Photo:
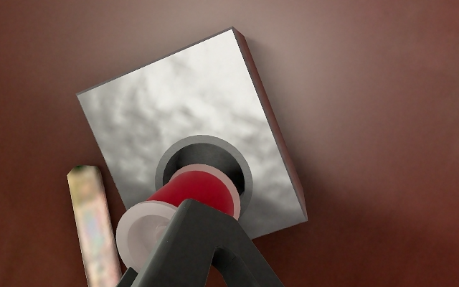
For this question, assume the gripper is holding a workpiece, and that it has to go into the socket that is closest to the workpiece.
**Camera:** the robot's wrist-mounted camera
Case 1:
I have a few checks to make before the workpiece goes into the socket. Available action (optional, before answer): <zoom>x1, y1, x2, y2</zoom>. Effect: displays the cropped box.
<zoom>110, 107, 290, 287</zoom>
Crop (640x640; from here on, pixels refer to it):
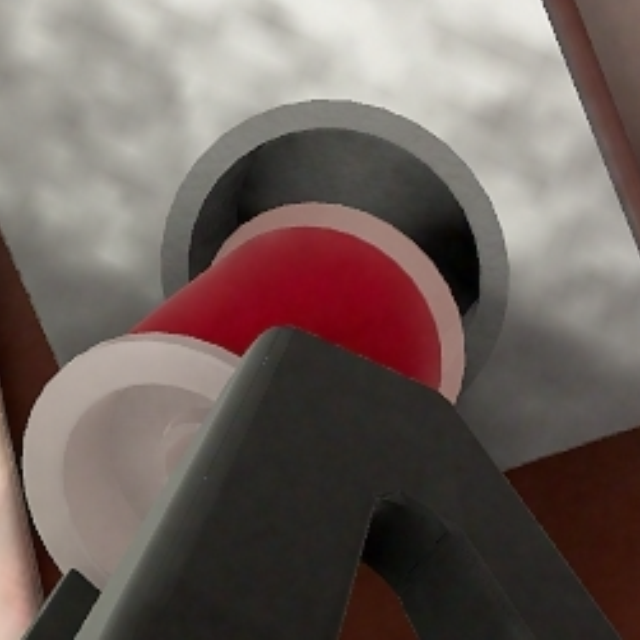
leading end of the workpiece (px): x=333, y=332
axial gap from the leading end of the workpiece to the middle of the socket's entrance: 4.9 mm
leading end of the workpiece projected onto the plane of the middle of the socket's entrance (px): x=344, y=315

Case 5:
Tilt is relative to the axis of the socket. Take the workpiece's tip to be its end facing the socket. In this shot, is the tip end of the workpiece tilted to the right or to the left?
It's tilted to the right.

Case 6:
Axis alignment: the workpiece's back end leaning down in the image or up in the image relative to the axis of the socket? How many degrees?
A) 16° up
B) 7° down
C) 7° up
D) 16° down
B

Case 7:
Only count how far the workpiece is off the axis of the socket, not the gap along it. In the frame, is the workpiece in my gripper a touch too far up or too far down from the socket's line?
down

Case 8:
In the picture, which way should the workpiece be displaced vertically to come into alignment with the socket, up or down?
Up
